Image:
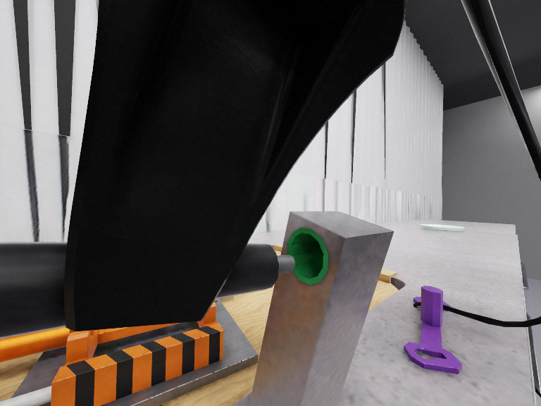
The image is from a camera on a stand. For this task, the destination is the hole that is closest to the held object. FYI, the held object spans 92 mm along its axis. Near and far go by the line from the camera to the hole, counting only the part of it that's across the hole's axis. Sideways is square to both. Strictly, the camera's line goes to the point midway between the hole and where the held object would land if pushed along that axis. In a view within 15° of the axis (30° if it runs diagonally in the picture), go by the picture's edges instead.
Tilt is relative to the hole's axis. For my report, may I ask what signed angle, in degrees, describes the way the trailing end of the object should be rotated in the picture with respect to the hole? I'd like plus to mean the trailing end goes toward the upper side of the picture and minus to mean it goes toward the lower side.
-5°

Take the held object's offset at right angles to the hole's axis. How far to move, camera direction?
0.8 mm toward the camera.

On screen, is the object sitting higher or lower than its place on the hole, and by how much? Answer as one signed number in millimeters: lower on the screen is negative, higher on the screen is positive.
-1.7 mm

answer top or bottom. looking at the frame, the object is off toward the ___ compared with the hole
bottom

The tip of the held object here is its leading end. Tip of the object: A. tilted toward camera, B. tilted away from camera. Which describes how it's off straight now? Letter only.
B

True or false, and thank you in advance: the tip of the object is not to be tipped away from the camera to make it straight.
True

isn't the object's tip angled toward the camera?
no
